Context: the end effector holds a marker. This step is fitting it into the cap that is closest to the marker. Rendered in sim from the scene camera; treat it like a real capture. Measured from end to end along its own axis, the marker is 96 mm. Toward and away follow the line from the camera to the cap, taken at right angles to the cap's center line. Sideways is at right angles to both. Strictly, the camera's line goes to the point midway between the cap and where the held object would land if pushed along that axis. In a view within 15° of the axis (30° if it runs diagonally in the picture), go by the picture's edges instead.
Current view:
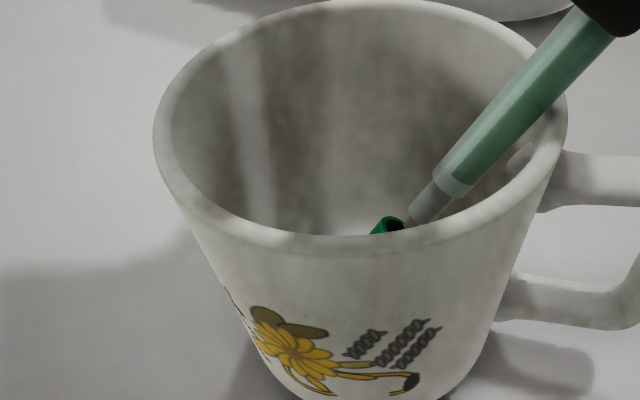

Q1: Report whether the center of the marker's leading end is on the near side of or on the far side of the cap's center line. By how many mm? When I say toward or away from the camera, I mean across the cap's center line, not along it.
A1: Near side, 2.5 mm
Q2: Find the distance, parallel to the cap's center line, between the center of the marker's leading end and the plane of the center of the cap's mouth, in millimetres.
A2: 2.1 mm
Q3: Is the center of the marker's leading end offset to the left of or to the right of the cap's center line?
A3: Right
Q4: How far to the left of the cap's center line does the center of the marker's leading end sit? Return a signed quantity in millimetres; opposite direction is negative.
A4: -1.8
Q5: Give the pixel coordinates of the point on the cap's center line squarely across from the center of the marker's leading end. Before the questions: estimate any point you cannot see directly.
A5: (401, 225)
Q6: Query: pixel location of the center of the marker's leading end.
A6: (402, 233)
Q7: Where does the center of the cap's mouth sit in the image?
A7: (396, 229)
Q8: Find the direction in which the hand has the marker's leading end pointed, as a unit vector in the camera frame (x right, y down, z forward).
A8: [-0.45, 0.62, 0.64]
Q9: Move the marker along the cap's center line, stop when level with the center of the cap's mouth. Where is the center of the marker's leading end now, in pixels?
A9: (398, 238)
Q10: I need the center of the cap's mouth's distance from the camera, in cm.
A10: 17.5 cm
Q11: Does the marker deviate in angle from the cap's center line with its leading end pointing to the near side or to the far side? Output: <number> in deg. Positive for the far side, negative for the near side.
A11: 2
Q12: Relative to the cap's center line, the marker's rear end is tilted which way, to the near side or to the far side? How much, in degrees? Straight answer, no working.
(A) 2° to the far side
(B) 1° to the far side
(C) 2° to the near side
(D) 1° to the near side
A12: C
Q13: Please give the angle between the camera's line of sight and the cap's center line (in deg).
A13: 54°
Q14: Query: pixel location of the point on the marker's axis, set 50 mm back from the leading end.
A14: (526, 98)
